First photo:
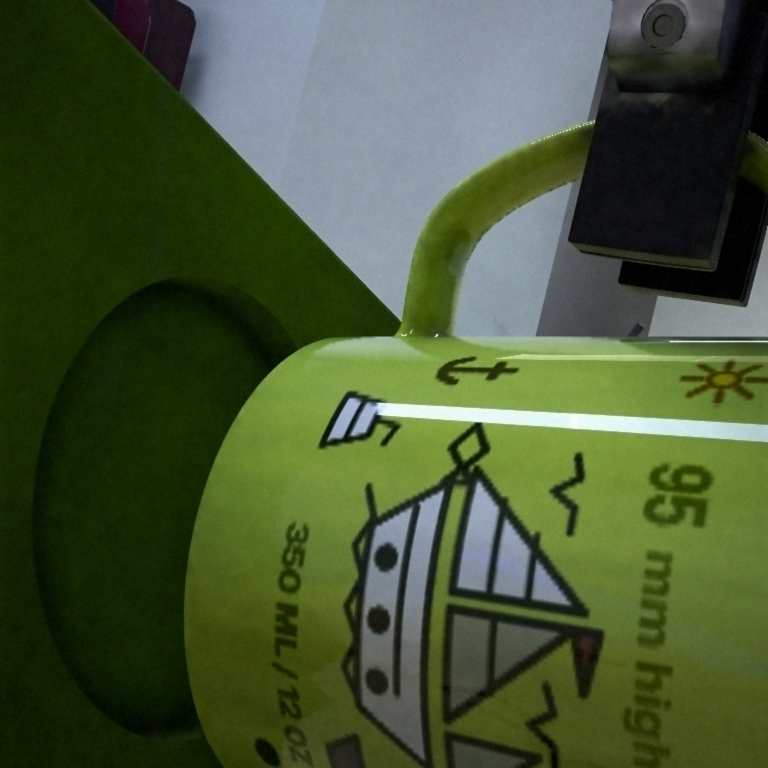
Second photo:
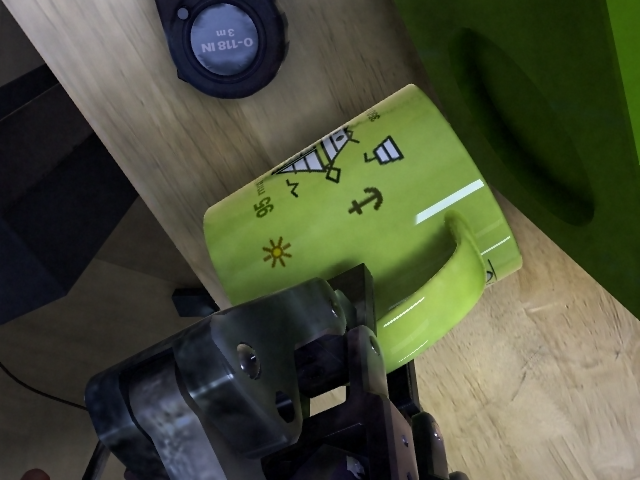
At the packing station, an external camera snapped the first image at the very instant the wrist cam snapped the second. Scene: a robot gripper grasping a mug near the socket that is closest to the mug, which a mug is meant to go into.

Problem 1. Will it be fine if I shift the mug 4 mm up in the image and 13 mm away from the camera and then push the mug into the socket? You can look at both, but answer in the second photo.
No. That move goes the wrong way. Swing the mug's tail end 3° down in the image and 4° toward the camera, pivoting on its leading end. Move the mug 4 mm up in the image and 13 mm toward the camera. Then slide it straight in.
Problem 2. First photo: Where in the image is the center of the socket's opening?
[213, 501]
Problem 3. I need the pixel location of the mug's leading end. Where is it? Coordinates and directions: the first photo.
[334, 561]
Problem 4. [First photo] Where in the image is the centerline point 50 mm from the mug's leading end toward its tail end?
[596, 602]
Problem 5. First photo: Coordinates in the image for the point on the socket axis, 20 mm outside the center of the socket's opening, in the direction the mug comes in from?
[301, 503]
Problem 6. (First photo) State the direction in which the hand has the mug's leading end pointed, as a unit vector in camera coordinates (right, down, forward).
[-0.86, -0.03, 0.50]
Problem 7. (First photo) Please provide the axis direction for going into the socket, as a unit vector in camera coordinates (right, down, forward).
[-0.88, 0.04, 0.48]
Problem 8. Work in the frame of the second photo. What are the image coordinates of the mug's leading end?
[465, 175]
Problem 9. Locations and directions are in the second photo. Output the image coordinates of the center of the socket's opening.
[515, 130]
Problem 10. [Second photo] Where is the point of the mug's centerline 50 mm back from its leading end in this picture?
[356, 239]
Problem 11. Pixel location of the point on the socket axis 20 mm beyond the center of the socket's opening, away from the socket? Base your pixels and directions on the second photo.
[469, 160]
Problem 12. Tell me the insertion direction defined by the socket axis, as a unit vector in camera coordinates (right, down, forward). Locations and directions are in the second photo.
[0.83, -0.56, -0.07]
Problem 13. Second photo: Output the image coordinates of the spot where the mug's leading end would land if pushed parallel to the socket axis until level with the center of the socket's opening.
[512, 143]
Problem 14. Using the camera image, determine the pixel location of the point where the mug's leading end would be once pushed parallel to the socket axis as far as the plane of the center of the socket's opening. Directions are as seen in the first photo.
[240, 556]
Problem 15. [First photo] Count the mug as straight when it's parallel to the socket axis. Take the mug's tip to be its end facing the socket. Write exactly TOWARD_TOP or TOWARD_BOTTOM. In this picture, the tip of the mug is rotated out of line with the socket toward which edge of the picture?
TOWARD_TOP
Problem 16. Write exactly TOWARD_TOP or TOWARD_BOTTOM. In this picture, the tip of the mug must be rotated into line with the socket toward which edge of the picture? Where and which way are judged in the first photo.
TOWARD_BOTTOM
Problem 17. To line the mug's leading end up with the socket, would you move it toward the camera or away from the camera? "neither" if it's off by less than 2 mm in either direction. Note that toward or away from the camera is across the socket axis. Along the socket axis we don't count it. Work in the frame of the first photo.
Toward
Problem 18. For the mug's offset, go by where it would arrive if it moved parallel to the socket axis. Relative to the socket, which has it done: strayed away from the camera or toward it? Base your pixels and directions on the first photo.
away
